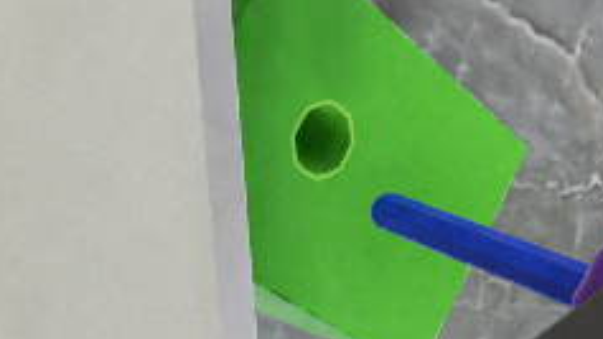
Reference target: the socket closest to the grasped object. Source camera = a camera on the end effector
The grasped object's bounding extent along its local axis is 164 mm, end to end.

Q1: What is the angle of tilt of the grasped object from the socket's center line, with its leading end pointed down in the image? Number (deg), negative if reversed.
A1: -3
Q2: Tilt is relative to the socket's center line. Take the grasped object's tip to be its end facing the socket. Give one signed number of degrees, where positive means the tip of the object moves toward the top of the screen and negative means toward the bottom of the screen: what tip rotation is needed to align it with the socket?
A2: -3
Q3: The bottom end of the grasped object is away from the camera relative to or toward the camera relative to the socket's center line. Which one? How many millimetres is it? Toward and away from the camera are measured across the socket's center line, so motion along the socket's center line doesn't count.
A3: 0.2 mm toward
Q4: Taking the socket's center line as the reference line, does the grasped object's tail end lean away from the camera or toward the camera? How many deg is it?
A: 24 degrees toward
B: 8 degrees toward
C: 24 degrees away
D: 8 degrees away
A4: B
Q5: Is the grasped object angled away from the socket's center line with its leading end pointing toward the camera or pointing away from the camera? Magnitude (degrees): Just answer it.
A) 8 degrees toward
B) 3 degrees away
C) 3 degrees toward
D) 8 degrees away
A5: D
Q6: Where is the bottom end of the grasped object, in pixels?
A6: [379, 207]
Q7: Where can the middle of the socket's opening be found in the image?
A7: [323, 140]
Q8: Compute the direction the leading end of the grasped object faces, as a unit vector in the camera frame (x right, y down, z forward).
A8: [-0.66, -0.21, 0.72]
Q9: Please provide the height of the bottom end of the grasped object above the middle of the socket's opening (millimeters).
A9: 14.2
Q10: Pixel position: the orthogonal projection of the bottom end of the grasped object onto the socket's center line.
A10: [394, 158]
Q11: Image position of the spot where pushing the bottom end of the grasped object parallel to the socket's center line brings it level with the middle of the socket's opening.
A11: [309, 187]
